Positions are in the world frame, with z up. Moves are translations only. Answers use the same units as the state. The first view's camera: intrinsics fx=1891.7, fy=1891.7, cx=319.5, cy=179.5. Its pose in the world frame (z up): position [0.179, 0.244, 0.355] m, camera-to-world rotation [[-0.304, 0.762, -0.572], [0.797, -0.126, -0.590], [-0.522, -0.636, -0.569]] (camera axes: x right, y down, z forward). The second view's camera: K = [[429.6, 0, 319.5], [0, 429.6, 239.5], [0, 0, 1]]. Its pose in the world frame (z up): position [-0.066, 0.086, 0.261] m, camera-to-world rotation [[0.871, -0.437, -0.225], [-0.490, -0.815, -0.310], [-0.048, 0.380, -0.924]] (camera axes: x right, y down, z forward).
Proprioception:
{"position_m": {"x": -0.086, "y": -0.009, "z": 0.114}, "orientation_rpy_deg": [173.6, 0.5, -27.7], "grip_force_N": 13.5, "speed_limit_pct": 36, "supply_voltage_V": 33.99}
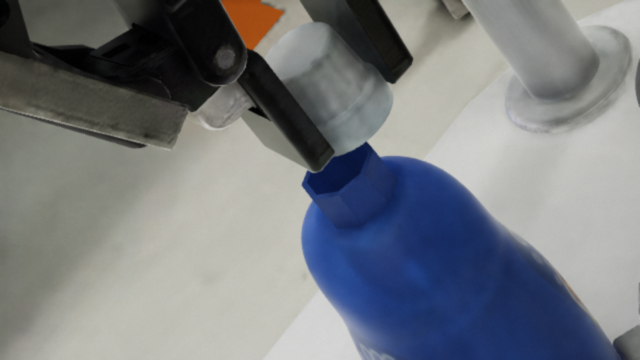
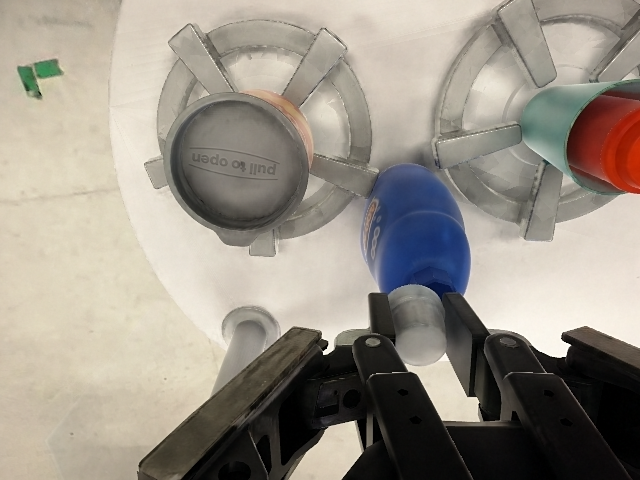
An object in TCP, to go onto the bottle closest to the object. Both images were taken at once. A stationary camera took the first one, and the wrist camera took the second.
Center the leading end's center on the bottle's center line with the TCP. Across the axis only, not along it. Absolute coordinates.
{"x": -0.076, "y": -0.012, "z": 0.114}

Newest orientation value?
[173.6, 0.5, -27.7]
